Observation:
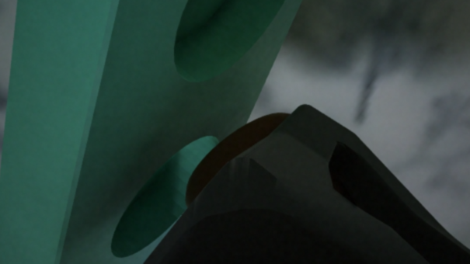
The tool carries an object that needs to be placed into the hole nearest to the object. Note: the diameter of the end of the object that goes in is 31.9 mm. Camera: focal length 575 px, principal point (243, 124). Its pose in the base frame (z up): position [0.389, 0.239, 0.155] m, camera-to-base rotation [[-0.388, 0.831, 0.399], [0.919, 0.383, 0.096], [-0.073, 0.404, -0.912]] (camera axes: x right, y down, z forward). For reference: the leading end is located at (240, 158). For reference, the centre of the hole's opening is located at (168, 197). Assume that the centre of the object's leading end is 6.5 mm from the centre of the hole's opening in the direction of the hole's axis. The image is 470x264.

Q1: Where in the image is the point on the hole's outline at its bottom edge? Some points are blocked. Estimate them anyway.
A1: (118, 257)
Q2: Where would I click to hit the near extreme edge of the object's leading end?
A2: (224, 135)
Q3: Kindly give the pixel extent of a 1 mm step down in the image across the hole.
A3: 4.7
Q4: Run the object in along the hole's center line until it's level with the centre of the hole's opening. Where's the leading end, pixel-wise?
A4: (218, 140)
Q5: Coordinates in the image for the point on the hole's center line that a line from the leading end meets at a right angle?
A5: (190, 216)
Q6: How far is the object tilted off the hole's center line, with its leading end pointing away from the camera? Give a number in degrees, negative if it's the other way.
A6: 5.6
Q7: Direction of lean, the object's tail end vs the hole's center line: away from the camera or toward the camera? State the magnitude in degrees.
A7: toward, 5.6°
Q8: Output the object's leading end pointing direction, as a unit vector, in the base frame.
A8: [-0.21, -0.76, -0.61]
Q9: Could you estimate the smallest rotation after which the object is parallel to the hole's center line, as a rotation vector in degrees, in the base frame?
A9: [-12, -3, 8]
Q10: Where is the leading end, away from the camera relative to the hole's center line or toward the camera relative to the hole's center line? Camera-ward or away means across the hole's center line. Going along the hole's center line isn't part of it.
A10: away
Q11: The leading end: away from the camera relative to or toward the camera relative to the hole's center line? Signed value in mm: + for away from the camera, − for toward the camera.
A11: 1.3
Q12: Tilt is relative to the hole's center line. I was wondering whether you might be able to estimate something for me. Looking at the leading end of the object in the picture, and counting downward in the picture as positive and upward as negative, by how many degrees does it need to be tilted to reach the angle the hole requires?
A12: +13.1°
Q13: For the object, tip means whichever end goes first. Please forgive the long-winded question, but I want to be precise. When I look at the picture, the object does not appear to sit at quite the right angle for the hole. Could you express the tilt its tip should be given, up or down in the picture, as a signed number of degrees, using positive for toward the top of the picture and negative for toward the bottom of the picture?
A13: -13.1°
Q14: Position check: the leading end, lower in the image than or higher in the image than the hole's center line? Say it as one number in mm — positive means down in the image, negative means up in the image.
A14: -16.4
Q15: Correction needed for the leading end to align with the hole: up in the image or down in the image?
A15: down
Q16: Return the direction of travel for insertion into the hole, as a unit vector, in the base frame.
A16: [-0.08, -0.89, -0.45]
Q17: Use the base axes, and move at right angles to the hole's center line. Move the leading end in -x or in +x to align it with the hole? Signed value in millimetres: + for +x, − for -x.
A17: 13.0
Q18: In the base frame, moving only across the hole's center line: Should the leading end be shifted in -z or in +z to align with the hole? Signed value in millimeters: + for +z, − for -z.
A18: 8.5
